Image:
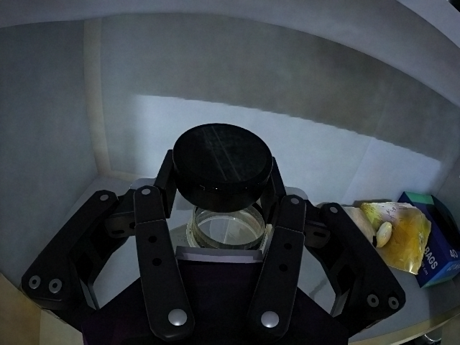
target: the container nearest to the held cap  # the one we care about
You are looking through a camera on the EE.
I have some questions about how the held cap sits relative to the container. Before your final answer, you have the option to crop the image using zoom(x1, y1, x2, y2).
zoom(130, 130, 300, 300)
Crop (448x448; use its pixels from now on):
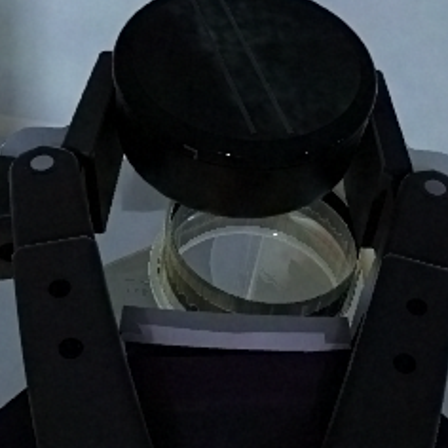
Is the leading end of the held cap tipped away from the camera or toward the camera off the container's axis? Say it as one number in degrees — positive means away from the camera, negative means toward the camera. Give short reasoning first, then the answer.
Leading end at (237, 118)
10 mm back along its center line: (242, 86)
If it were straight, that would be at (243, 80)
The difference has a component of 4.8 px toward the camera
At about 2.43 px/mm, that's 4.8 / 2.43 = 2.0 mm
Its tail end leans asin(2.0 / 10) = 12° that way, so its leading end points away from the camera
Answer: 12
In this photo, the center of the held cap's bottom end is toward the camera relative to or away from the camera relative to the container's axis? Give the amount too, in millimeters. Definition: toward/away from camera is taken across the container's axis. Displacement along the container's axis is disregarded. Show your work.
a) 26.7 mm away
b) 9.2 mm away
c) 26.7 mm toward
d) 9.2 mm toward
Leading end at (237, 118), container at (267, 225)
Gap along the axis ≈ 22.7 mm
Pushed straight on, it lands at (227, 192)
Its miss has a component of 25.9 px away from the camera
Scale that way ≈ 2.82 px/mm
Offset = 25.9 / 2.82 = 9.2 mm
Answer: b
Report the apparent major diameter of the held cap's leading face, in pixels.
241 px
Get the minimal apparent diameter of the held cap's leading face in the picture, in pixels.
176 px
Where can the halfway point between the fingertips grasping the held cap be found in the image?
(238, 87)
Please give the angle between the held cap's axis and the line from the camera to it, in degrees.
44°
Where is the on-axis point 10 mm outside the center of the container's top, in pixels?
(273, 195)
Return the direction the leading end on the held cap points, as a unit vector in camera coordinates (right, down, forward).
[-0.14, 0.69, 0.71]
